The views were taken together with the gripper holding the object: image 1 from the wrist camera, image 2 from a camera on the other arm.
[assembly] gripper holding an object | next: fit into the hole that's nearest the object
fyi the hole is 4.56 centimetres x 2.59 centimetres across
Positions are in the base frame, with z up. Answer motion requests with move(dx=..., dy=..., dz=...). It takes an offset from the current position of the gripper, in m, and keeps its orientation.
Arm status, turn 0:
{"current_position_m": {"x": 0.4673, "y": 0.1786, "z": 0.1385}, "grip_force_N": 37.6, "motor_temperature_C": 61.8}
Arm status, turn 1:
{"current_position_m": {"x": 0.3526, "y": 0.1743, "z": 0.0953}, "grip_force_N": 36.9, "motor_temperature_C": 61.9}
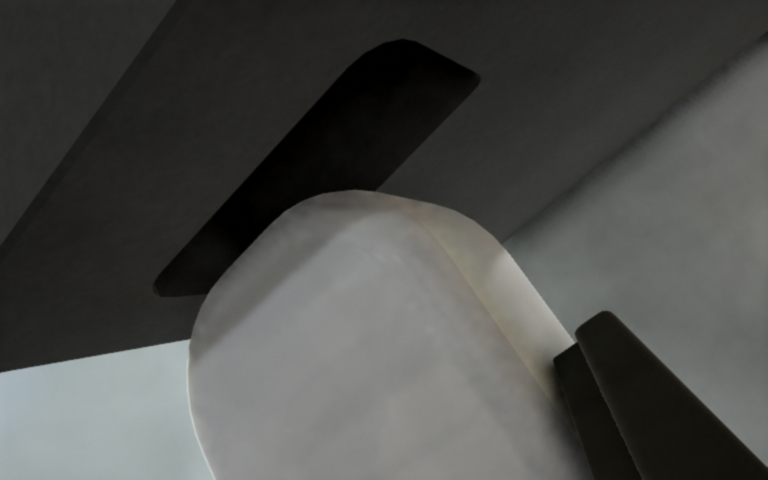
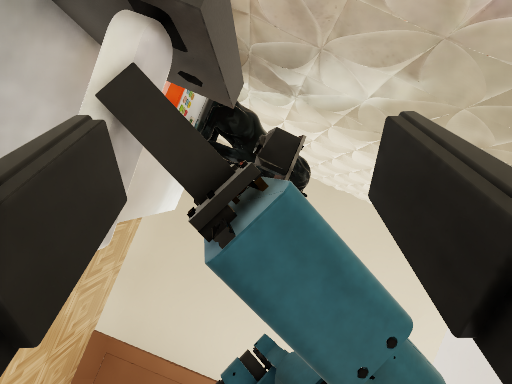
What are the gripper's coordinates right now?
{"x": 0.3526, "y": 0.1743, "z": 0.0953}
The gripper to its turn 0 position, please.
move(dx=0.1147, dy=0.0043, dz=0.0432)
